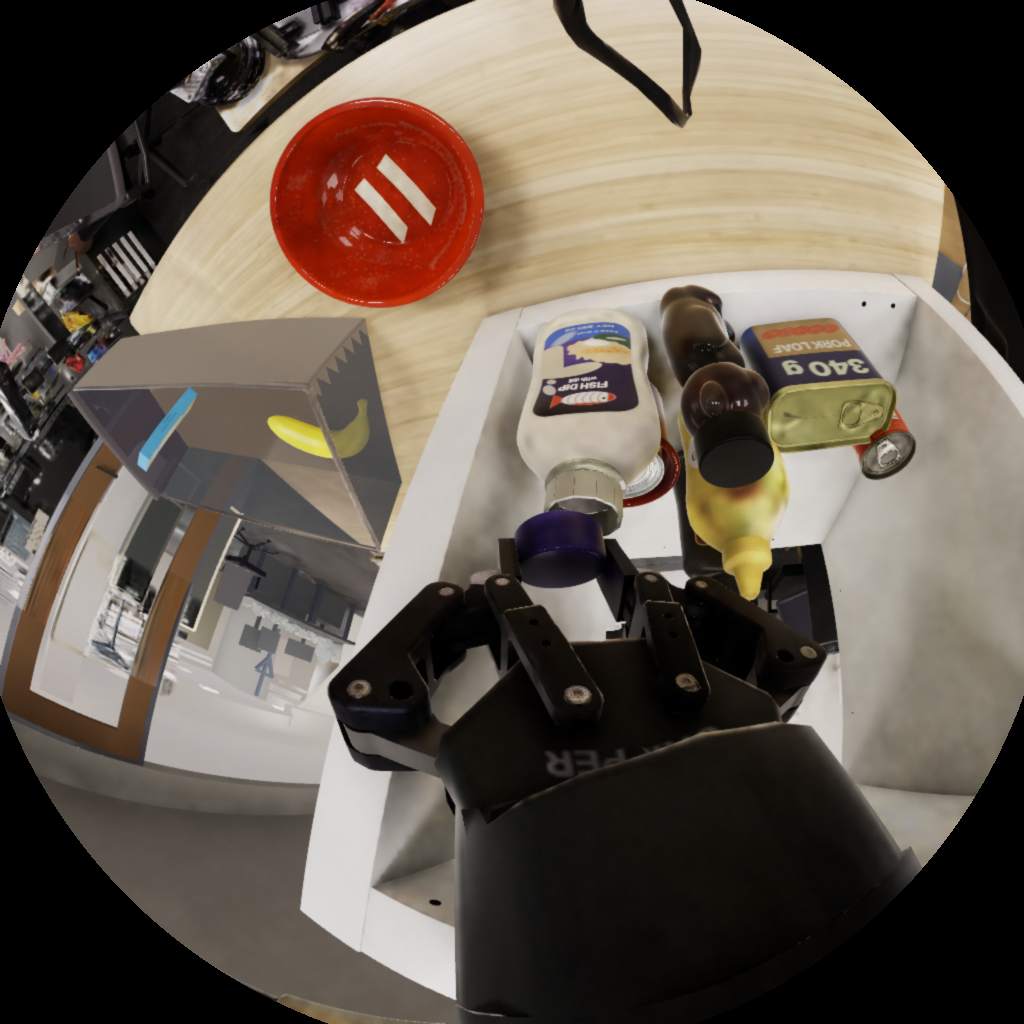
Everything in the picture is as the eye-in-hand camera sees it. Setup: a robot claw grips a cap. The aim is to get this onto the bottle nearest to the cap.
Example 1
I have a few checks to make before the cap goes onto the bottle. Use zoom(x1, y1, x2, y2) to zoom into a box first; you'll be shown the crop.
zoom(440, 390, 680, 630)
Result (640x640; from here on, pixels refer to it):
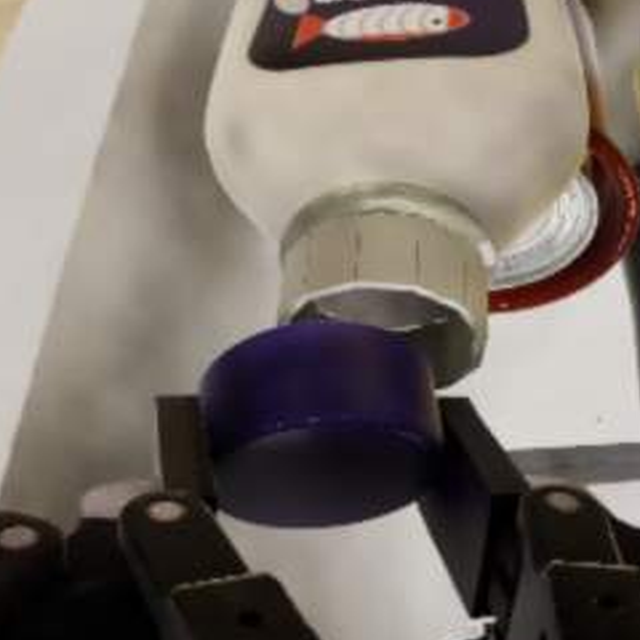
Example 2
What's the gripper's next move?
Swing the cap's tail end 11 degrees left, pivoting on its leading end. Move the cap 10.7 mm right and 4.3 mm towards the camera. Then slide it straight on.
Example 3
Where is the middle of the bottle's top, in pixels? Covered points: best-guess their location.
(380, 344)
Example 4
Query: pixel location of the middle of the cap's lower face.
(313, 388)
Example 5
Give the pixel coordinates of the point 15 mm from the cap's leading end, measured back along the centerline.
(321, 467)
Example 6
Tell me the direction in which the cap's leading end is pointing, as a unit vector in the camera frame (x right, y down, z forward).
[-0.03, -0.83, 0.56]
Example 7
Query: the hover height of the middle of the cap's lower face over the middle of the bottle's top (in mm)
7.2 mm
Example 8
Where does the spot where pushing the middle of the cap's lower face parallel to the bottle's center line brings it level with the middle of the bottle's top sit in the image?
(317, 351)
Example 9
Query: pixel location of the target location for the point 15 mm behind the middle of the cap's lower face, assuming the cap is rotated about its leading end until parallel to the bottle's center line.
(303, 468)
